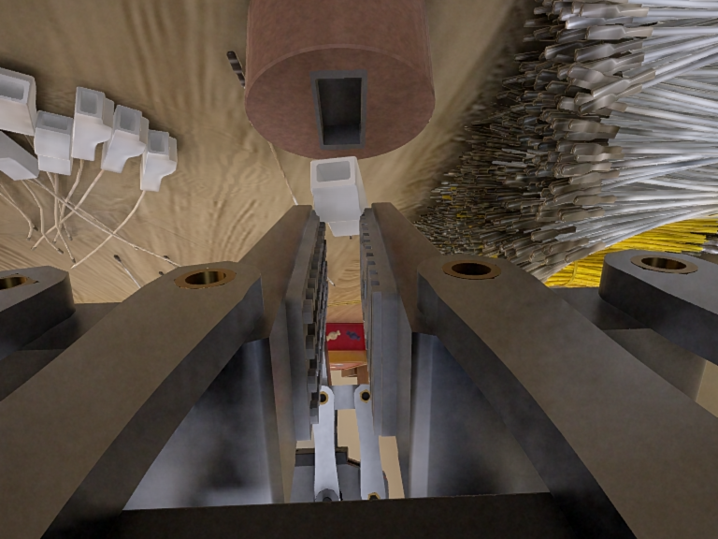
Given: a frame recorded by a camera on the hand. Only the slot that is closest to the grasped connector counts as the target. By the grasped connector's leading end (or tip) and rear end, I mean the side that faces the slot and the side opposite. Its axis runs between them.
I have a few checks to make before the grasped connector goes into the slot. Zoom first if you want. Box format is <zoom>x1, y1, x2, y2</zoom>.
<zoom>260, 20, 490, 250</zoom>
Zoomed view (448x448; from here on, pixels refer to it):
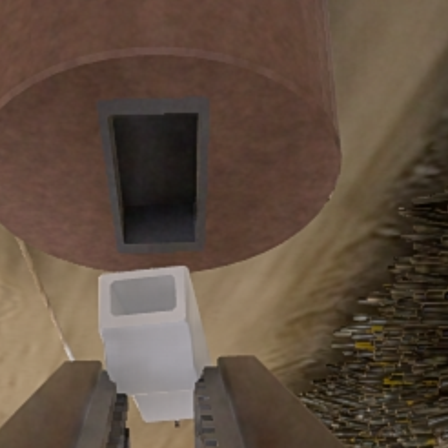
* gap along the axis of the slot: 19 mm

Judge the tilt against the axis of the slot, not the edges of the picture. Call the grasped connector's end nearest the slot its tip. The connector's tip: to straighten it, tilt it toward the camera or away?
Toward, by 3°.

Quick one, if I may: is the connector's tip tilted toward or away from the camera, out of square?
Away

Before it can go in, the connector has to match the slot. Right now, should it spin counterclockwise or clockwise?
clockwise

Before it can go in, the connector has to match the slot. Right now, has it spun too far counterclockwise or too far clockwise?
counterclockwise

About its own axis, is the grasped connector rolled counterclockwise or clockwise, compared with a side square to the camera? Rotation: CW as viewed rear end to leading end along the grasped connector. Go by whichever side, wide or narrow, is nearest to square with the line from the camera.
counterclockwise

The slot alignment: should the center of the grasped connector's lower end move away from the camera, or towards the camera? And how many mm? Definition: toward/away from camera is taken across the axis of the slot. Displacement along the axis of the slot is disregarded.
0 mm

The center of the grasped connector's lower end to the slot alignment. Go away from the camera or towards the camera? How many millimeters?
0 mm
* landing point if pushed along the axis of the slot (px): [158, 188]
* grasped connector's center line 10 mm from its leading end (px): [164, 402]
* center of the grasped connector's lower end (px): [162, 327]
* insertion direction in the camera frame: [-0.04, -0.96, 0.27]
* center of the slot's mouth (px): [157, 186]
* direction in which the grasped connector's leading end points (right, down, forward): [-0.04, -0.95, 0.32]
